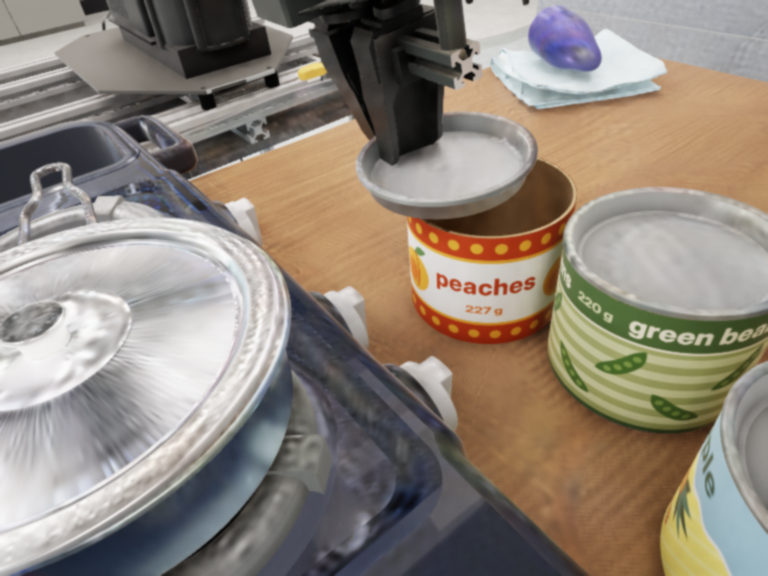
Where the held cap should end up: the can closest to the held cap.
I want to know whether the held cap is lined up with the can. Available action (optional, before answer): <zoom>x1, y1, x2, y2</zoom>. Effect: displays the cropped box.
<zoom>260, 0, 680, 420</zoom>
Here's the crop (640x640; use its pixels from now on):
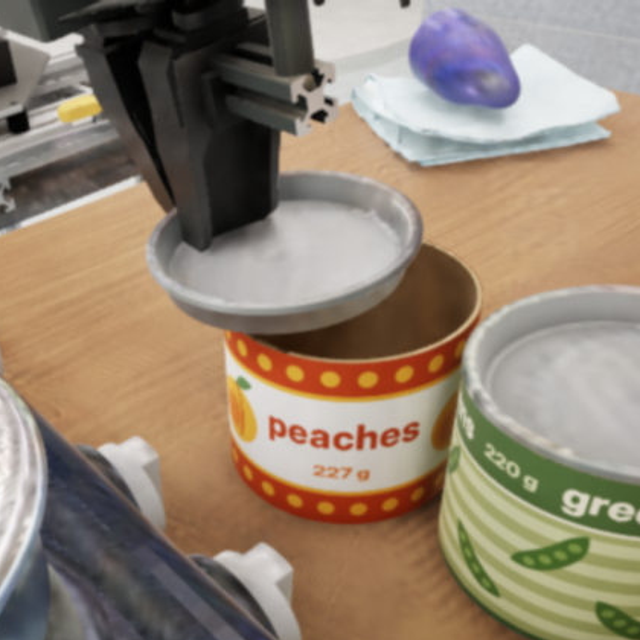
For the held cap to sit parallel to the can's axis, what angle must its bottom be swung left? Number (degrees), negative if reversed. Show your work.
Bottom at x=283, y=264
10 mm back along its center line: x=280, y=227
If it were straight, that would be at x=282, y=227
The difference has a component of 2.2 px left
At about 4.17 px/mm, that's 2.2 / 4.17 = 0.5 mm
Its rear end leans asin(0.5 / 10) = 3° that way, so its bottom points right
Answer: 3
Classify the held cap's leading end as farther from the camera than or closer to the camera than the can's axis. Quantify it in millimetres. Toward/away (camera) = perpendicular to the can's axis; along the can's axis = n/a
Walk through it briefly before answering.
Bottom at x=283, y=264, can at x=349, y=289
Gap along the axis ≈ 9.2 mm
Pushed straight in, it lands at x=283, y=296
Its miss has a component of 6.0 px closer to the camera
Scale that way ≈ 2.03 px/mm
Offset = 6.0 / 2.03 = 3.0 mm
Answer: closer, 3.0 mm
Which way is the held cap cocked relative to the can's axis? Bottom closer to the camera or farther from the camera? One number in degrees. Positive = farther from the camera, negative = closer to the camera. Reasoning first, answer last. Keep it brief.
Bottom at x=283, y=264
10 mm back along its center line: x=280, y=227
If it were straight, that would be at x=282, y=227
The difference has a component of 0.5 px closer to the camera
At about 1.91 px/mm, that's 0.5 / 1.91 = 0.3 mm
Its rear end leans asin(0.3 / 10) = 2° that way, so its bottom points farther from the camera
Answer: 2
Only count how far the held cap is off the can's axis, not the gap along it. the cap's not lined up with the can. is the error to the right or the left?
to the left
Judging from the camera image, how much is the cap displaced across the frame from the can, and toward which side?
16.5 mm toward the left
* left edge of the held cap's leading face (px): x=165, y=271
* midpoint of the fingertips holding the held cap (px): x=217, y=219
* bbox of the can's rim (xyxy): [226, 233, 477, 360]
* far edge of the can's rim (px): x=346, y=232
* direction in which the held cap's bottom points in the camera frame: [0.15, 0.73, 0.66]
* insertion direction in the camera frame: [0.09, 0.75, 0.65]
